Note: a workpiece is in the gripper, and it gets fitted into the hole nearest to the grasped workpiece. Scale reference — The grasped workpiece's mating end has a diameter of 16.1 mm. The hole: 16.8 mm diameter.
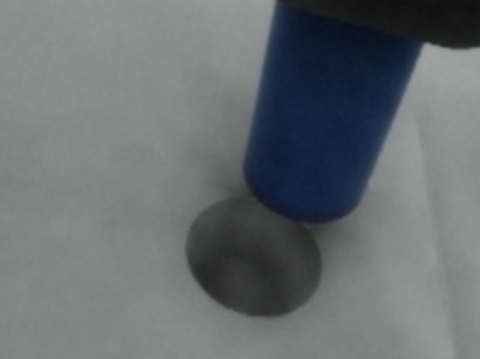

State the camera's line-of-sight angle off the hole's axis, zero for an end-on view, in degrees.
37.7
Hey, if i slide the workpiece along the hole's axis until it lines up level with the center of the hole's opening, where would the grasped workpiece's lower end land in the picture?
[294, 197]
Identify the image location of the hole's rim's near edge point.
[230, 308]
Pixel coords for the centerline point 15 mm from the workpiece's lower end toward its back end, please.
[328, 88]
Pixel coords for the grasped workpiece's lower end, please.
[303, 175]
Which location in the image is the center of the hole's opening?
[255, 252]
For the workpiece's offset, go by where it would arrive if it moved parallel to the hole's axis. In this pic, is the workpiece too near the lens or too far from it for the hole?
Too far
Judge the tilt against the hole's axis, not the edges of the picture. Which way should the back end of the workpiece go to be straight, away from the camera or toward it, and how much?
Away from the camera, 2.2 degrees.
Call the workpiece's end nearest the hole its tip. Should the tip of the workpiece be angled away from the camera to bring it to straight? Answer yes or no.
no
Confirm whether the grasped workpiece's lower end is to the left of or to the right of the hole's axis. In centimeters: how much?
0.2 cm right
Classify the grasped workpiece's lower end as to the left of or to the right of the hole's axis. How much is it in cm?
0.2 cm right
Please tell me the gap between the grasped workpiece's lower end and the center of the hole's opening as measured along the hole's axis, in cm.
0.5
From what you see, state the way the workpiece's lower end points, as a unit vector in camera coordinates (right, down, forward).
[-0.16, 0.73, 0.66]
